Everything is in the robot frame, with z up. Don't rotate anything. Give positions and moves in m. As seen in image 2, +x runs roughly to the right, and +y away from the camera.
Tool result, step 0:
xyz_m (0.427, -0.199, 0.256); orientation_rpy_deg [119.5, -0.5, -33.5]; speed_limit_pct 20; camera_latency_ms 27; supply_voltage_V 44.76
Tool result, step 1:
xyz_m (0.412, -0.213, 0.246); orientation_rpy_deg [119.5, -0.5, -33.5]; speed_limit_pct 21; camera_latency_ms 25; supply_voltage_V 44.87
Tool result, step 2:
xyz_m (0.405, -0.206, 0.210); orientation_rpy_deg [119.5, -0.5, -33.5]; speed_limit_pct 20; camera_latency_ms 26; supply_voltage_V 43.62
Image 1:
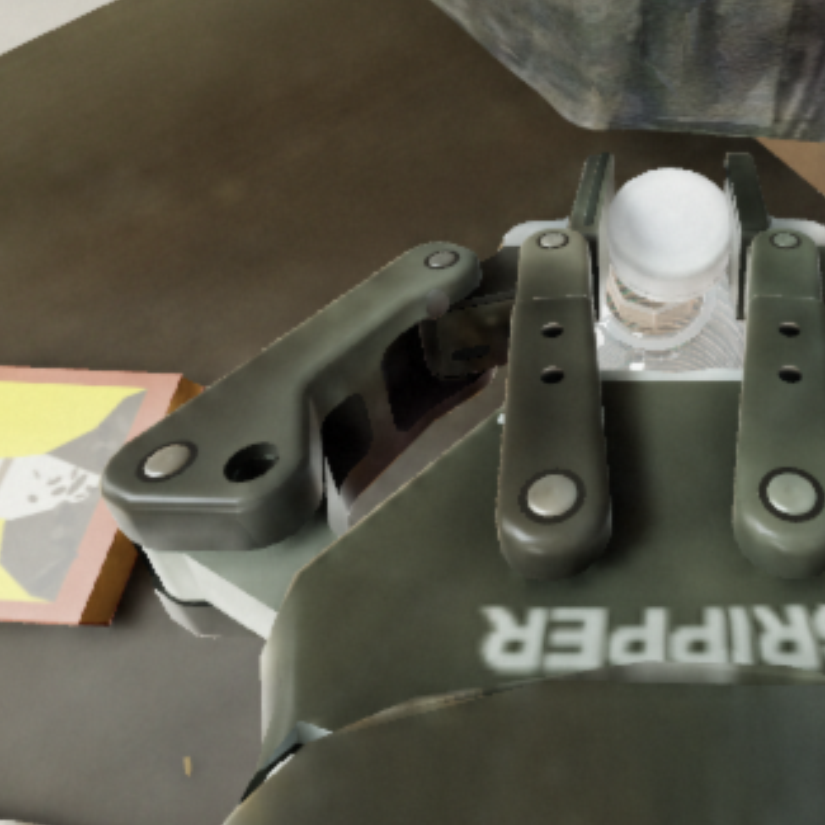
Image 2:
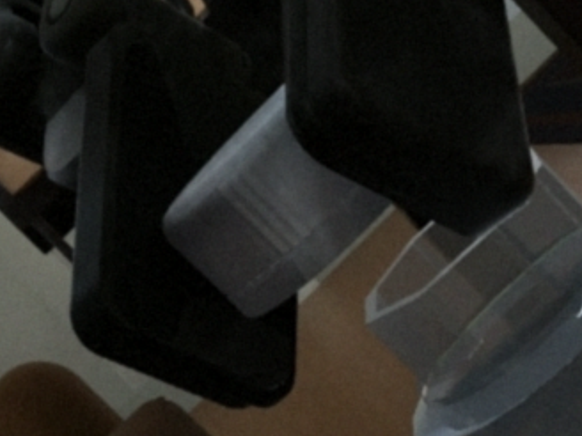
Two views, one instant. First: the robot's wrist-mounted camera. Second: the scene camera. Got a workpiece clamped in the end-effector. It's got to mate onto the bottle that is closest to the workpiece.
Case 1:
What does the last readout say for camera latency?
26 ms
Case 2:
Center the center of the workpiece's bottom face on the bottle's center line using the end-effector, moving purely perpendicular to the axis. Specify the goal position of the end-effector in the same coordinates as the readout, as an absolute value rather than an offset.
(0.410, -0.207, 0.210)
